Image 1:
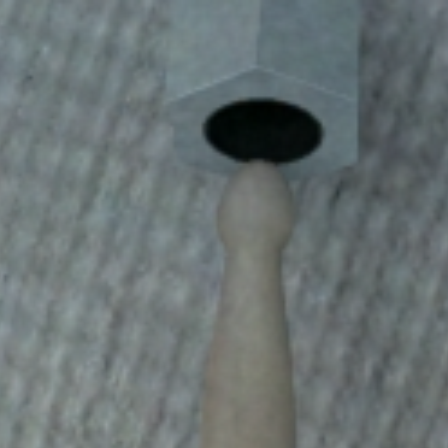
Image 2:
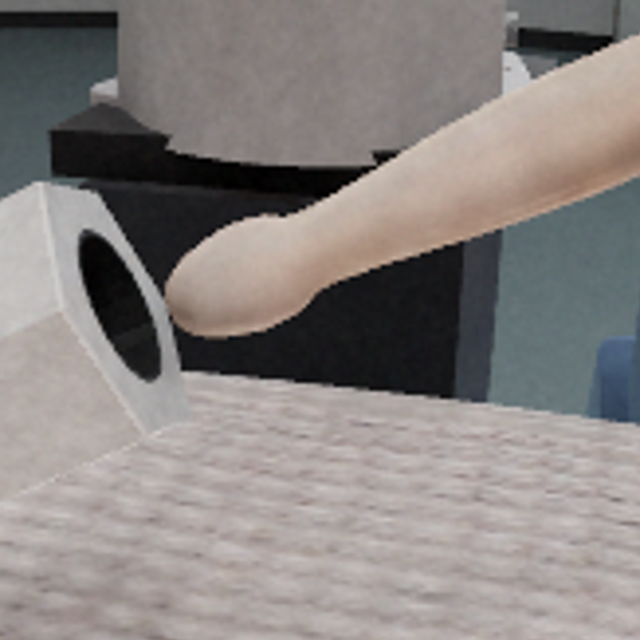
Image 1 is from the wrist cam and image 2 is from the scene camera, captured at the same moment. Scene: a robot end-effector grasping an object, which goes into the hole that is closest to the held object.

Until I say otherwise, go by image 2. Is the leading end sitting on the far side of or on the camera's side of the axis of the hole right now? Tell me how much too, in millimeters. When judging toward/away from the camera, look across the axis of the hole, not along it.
0.7 mm to the far side
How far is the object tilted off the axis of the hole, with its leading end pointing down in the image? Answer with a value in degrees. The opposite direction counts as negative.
-1
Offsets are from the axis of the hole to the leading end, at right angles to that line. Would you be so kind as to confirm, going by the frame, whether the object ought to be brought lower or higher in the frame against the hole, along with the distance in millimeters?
Higher, 3.2 mm
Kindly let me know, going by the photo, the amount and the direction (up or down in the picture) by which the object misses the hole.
Down, 3.2 mm
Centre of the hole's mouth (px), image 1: (263, 133)
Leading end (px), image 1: (259, 165)
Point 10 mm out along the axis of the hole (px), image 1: (260, 176)
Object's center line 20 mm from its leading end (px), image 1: (255, 259)
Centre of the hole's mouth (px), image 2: (120, 304)
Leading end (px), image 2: (170, 310)
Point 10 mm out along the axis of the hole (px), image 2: (193, 270)
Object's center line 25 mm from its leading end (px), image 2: (360, 227)
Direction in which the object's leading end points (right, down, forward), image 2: [-0.89, 0.37, 0.28]
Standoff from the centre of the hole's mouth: 5.2 mm
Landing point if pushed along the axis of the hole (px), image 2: (133, 327)
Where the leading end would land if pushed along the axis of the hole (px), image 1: (261, 143)
